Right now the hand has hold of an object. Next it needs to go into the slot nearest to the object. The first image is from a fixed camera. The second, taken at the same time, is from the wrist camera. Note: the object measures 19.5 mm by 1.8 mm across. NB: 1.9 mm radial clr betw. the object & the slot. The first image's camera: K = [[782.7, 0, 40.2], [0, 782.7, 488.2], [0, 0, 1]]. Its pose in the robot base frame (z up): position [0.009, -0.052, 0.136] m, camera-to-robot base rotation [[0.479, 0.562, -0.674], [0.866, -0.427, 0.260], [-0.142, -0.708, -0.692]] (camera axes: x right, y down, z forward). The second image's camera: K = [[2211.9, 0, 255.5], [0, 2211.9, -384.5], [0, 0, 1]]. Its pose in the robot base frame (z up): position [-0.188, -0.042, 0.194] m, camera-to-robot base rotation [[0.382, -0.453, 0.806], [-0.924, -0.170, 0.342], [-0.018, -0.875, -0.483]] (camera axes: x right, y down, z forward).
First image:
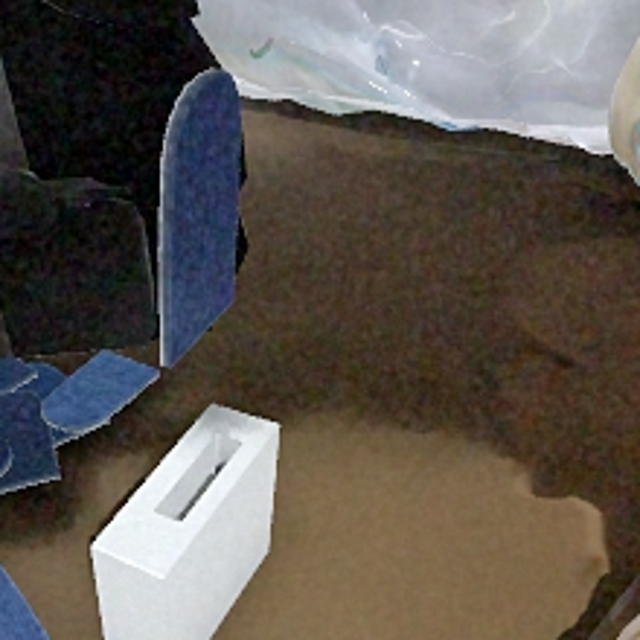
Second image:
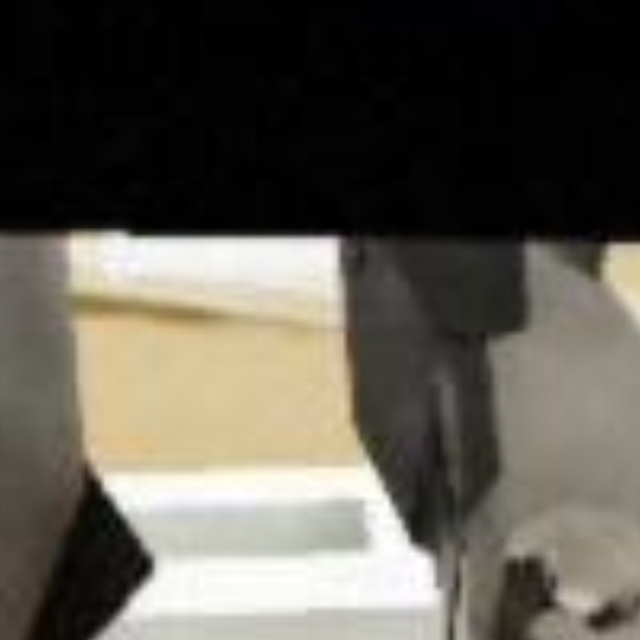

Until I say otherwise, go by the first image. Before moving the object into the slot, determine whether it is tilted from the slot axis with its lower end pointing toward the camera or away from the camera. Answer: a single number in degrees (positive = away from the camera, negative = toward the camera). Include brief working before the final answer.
Lower end at (198, 333)
30 mm back along its center line: (202, 134)
If it were straight, that would be at (197, 132)
The difference has a component of 2.4 px toward the camera
At about 3.12 px/mm, that's 2.4 / 3.12 = 0.8 mm
Its top leans asin(0.8 / 30) = 2° that way, so its lower end points away from the camera
Answer: 2
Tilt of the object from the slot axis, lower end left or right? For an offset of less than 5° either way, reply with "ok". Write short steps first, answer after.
Lower end at (198, 333)
30 mm back along its center line: (202, 134)
If it were straight, that would be at (197, 132)
The difference has a component of 5.0 px right
At about 8.18 px/mm, that's 5.0 / 8.18 = 0.6 mm
Its top leans asin(0.6 / 30) = 1° that way, so its lower end points left
Answer: ok
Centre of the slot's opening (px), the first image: (199, 475)
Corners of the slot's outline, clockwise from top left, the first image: (216, 433), (243, 442), (181, 523), (152, 511)
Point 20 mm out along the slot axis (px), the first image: (199, 386)
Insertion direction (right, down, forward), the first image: [0.14, 0.71, 0.69]
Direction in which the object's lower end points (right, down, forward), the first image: [0.13, 0.69, 0.71]
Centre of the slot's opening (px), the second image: (232, 531)
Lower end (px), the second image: (227, 267)
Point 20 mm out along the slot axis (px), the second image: (226, 362)
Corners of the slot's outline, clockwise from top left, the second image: (95, 509), (367, 498), (372, 553), (93, 564)
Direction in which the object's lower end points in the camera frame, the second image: [0.01, 0.89, 0.46]
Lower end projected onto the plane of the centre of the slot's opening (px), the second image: (236, 531)
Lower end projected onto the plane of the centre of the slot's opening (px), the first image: (198, 476)
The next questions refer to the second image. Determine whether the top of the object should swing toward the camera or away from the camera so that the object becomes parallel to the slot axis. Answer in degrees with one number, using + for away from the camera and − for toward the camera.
-2
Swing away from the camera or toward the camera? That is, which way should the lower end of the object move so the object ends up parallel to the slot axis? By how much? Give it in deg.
2° away
